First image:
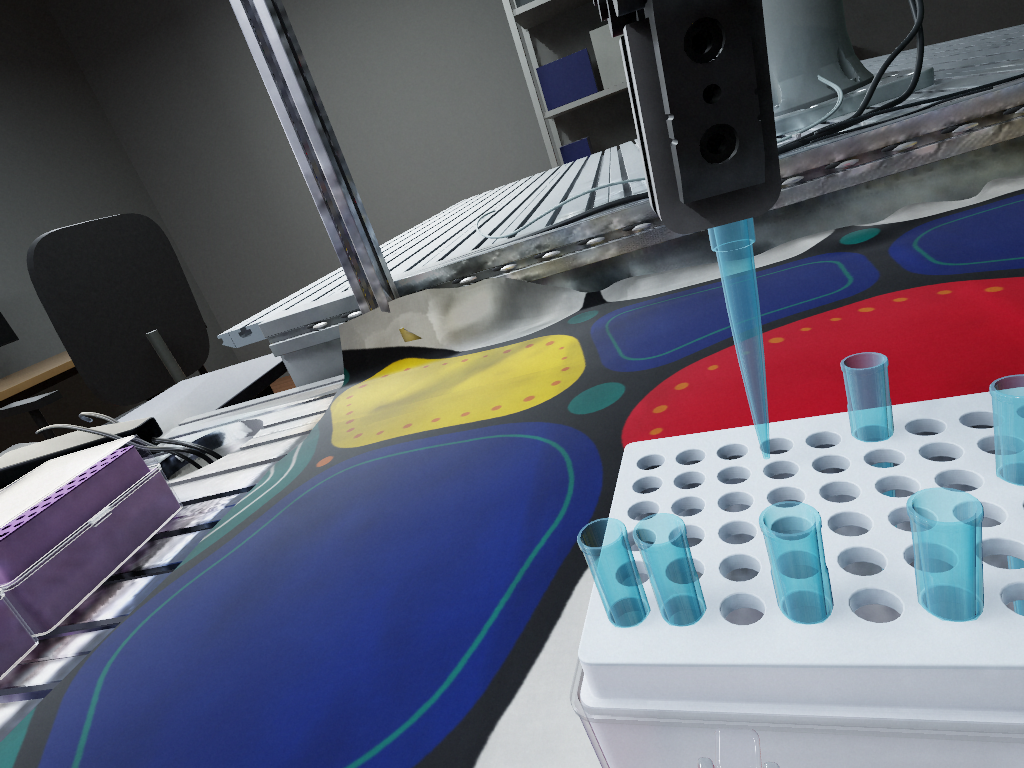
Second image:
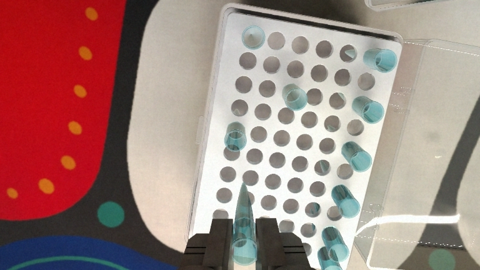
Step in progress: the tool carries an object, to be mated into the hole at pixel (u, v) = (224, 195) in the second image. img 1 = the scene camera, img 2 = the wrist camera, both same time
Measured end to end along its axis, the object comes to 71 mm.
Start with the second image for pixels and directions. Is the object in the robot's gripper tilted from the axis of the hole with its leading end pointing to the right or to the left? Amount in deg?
0.5° right
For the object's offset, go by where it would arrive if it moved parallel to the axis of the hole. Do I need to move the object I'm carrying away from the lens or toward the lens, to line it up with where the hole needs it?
I need to move it away from the lens.
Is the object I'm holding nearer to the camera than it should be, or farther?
It's nearer than it should be.
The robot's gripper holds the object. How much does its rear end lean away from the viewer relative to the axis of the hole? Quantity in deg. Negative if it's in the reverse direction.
-2.5
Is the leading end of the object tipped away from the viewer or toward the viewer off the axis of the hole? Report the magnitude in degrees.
2.5° away
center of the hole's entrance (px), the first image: (732, 451)
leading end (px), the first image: (766, 457)
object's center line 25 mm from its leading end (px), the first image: (752, 363)
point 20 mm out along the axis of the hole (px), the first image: (716, 382)
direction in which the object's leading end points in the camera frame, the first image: [0.28, 0.89, 0.35]
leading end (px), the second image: (243, 183)
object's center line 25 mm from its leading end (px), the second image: (244, 202)
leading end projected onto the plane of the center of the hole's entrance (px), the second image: (243, 182)
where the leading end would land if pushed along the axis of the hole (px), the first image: (768, 464)
